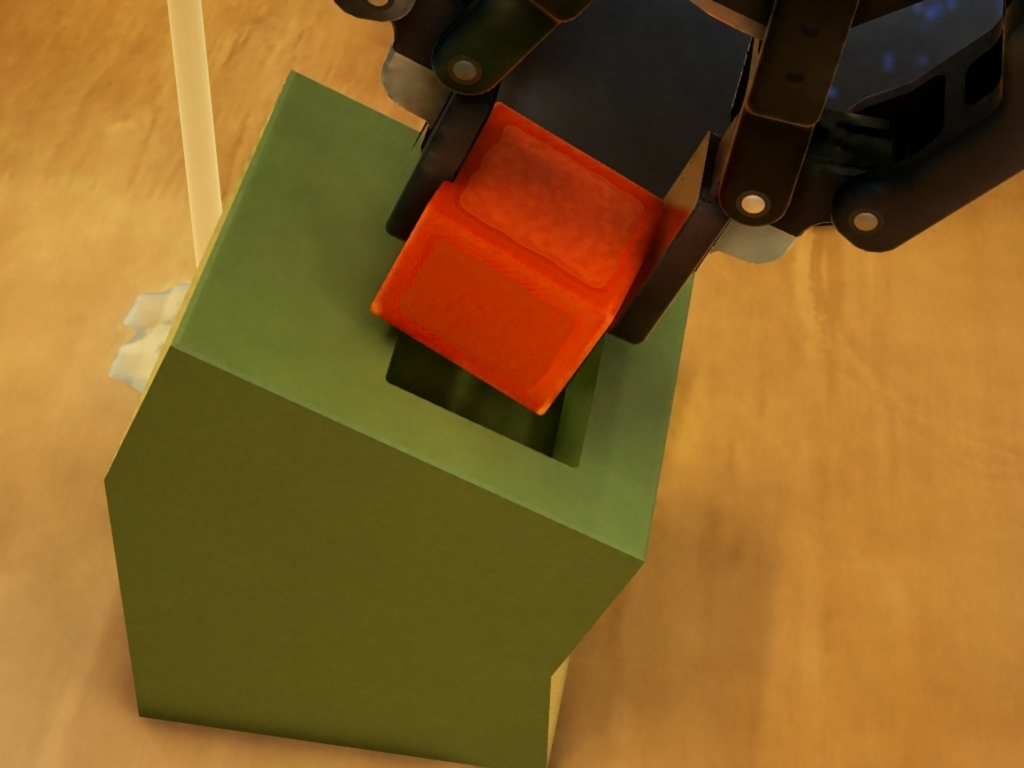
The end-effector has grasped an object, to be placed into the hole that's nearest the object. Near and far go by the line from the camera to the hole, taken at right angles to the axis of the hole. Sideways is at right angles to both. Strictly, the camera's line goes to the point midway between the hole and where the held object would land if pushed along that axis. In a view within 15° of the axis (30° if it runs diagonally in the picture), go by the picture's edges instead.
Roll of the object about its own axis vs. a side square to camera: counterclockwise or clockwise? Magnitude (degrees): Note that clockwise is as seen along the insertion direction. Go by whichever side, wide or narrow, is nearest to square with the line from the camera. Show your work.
Across its leading end, its midline runs from (407, 251) to (576, 355)
Square to the camera, that would run from (407, 250) to (575, 356)
So it's rolled about 1° counterclockwise
So: Counterclockwise, 1°
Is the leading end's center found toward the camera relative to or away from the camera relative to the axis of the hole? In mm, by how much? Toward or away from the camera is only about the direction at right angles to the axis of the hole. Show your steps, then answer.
Leading end at (491, 303), hole at (500, 353)
Gap along the axis ≈ 5.4 mm
Pushed straight in, it lands at (480, 321)
Its miss has a component of 14.9 px away from the camera
Scale that way ≈ 3.54 px/mm
Offset = 14.9 / 3.54 = 4.2 mm
So: Away, 4.2 mm
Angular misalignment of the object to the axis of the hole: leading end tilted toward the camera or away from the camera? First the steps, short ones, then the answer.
If it were straight, the object would be seen about 50° from end-on
It's seen about 47° from end-on
Its tail end leans 50 - 47 = 3° toward the camera, so its leading end points away from the camera
So: Away
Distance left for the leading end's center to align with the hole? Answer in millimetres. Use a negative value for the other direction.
-6.4
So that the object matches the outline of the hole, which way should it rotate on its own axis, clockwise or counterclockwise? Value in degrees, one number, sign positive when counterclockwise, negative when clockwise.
10
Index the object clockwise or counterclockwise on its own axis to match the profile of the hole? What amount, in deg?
Counterclockwise, 10°
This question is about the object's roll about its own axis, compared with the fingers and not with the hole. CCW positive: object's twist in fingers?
-11°
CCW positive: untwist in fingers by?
+11°
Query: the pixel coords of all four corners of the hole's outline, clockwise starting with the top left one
(427, 242), (608, 328), (578, 470), (382, 380)
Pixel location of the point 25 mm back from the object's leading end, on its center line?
(546, 216)
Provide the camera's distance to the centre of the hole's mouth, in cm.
39.6 cm
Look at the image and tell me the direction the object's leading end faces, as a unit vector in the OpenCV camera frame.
[-0.39, 0.59, 0.71]
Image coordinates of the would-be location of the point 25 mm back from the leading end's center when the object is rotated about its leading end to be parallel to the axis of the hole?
(549, 213)
